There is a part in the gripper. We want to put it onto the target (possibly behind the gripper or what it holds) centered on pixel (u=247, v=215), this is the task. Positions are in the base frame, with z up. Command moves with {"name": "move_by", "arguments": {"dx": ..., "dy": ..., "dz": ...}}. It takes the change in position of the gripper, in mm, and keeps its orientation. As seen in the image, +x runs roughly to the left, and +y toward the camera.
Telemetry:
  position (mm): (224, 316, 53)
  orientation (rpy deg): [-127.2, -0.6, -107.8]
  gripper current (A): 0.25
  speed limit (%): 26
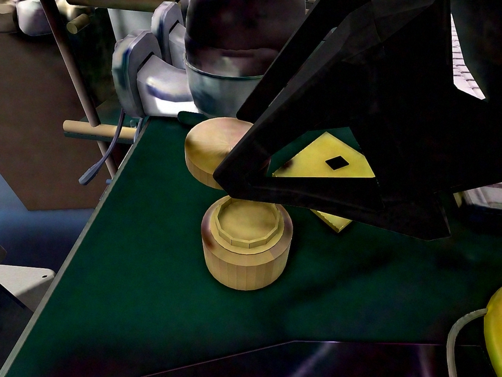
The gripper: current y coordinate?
316
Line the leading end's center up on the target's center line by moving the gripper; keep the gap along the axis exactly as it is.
{"name": "move_by", "arguments": {"dx": -9, "dy": 11, "dz": 0}}
